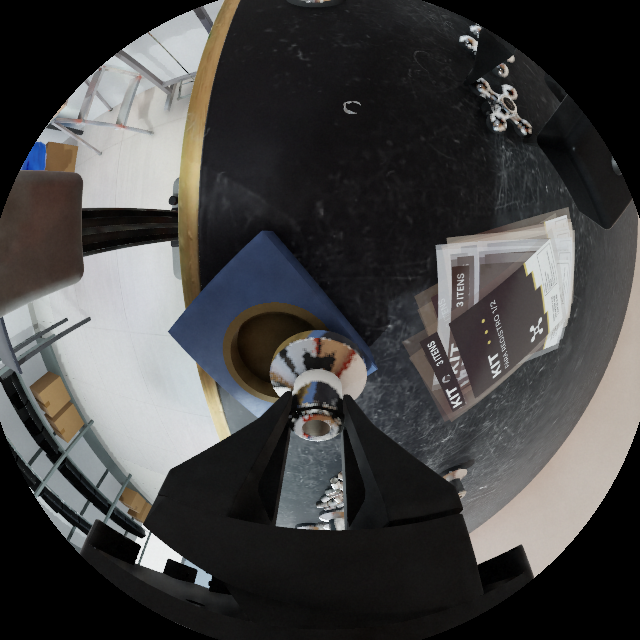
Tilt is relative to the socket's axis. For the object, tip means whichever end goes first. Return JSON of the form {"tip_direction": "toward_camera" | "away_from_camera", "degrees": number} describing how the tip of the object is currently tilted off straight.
{"tip_direction": "toward_camera", "degrees": 5}

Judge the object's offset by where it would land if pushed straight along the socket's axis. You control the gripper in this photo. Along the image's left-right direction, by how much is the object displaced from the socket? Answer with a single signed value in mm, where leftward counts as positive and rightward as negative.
-25.1 mm

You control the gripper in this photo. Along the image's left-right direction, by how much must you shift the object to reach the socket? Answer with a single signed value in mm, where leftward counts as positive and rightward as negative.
+25.1 mm
